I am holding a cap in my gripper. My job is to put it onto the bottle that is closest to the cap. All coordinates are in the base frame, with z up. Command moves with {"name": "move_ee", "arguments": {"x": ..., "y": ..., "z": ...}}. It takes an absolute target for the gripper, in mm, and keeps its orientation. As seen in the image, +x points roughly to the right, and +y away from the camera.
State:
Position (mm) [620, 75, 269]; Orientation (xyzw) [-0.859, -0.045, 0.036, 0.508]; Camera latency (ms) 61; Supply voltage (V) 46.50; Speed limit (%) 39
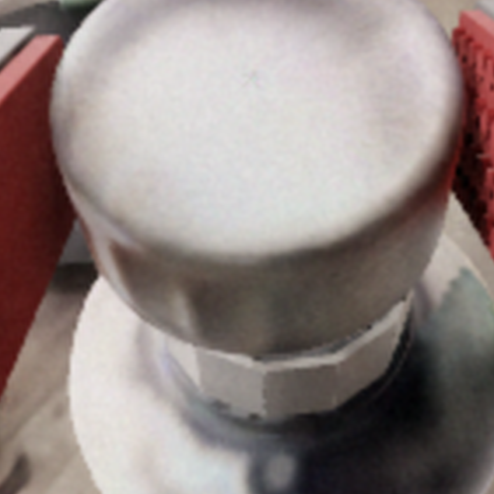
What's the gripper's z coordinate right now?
269

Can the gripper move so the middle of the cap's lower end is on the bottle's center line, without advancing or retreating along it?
{"name": "move_ee", "arguments": {"x": 622, "y": 79, "z": 269}}
